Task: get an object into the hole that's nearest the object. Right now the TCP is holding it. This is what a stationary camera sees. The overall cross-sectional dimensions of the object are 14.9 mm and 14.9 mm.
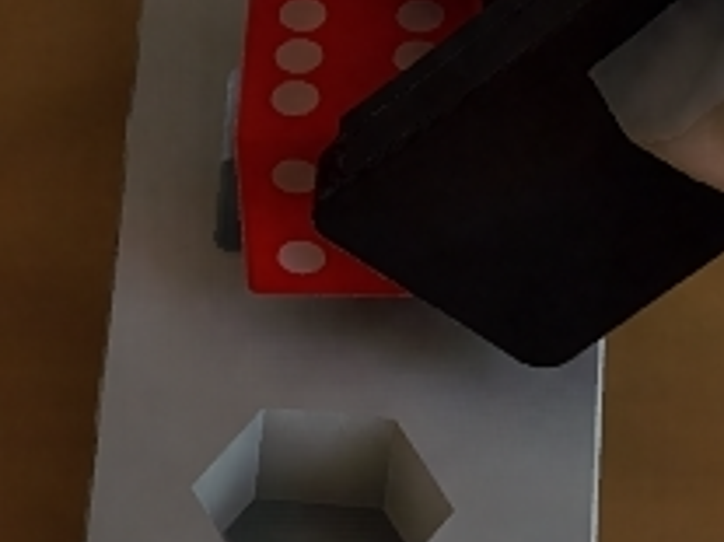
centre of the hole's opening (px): [348, 168]
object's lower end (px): [368, 217]
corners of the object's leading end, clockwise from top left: [261, 133], [488, 136], [477, 302], [245, 299]
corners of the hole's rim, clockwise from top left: [230, 65], [479, 89], [468, 272], [213, 249]
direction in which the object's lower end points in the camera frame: [-0.01, 0.71, 0.70]
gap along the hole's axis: 3.6 mm
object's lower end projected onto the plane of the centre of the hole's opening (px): [363, 254]
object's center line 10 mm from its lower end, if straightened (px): [381, 111]
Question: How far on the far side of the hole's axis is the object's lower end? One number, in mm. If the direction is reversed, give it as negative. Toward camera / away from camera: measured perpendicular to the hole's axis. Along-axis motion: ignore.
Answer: -7.5
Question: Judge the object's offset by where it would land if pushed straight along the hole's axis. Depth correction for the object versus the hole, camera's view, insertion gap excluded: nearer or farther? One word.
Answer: farther
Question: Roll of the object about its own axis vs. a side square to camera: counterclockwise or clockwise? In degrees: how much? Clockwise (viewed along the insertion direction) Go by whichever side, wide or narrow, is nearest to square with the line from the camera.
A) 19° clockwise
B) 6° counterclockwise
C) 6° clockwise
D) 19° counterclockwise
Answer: C
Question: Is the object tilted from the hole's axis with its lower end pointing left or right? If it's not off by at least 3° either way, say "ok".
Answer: right
